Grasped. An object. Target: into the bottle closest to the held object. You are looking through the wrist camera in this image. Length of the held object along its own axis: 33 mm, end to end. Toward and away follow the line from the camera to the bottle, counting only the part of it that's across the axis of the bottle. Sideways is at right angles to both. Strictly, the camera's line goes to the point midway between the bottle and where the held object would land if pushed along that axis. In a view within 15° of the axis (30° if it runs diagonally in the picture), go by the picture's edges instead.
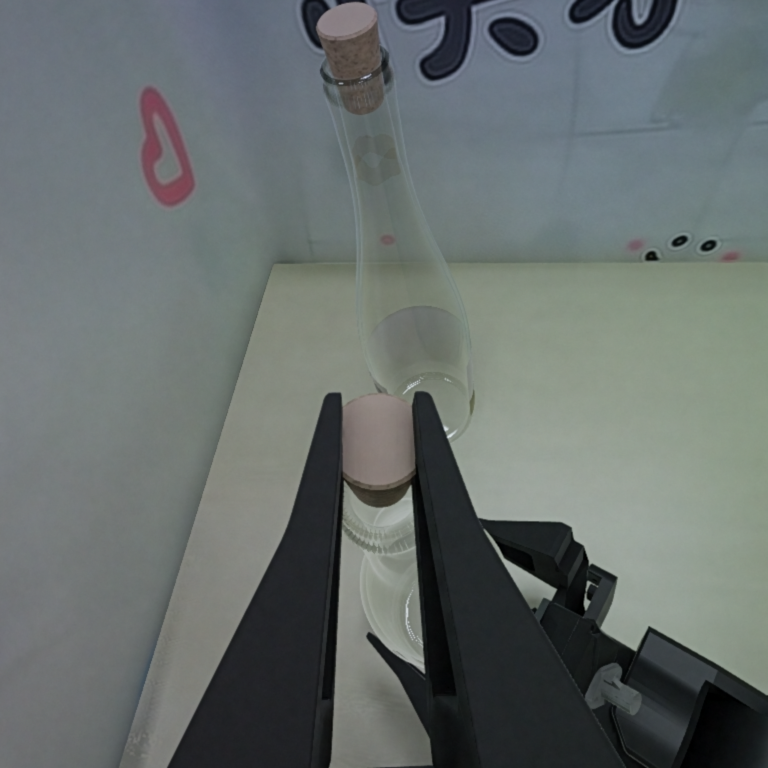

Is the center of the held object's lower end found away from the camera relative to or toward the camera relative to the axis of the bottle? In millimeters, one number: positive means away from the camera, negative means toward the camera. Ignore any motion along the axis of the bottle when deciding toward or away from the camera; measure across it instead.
1.7

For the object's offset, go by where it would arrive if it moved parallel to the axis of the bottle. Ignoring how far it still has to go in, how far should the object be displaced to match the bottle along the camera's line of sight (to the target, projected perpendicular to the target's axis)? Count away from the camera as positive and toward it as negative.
-1.7 mm

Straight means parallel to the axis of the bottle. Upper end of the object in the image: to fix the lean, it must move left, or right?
left

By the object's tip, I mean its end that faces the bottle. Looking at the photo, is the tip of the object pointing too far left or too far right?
It's pointing too far left.

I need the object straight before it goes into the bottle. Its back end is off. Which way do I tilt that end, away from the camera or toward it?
Away from the camera.

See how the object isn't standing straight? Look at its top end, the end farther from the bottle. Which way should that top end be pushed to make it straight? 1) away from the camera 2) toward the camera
1
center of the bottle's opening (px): (381, 487)
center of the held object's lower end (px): (380, 478)
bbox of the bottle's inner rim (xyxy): [343, 450, 421, 526]
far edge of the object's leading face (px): (366, 451)
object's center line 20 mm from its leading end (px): (378, 456)
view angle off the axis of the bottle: 21 degrees
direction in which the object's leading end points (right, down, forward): [0.01, 0.42, 0.91]
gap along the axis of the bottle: 2.2 mm
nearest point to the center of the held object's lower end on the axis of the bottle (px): (380, 484)
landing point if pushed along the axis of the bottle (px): (381, 480)
